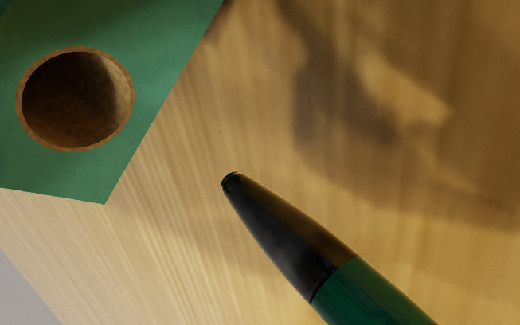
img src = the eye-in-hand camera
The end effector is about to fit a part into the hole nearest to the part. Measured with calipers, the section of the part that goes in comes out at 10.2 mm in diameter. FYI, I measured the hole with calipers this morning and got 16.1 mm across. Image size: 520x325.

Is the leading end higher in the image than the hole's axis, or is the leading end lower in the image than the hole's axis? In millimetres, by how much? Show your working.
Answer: Leading end at [228, 178], hole at [81, 102]
Gap along the axis ≈ 28.9 mm
Pushed straight in, it lands at [90, 88]
Its miss has a component of 16.5 px toward the top of the picture
Scale that way ≈ 6.41 px/mm
Offset = 16.5 / 6.41 = 2.6 mm
Answer: Higher, 2.6 mm

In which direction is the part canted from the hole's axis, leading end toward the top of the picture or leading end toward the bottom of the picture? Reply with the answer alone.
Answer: Up
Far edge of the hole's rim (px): [119, 126]
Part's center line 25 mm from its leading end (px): [350, 294]
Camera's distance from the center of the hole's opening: 8.7 cm
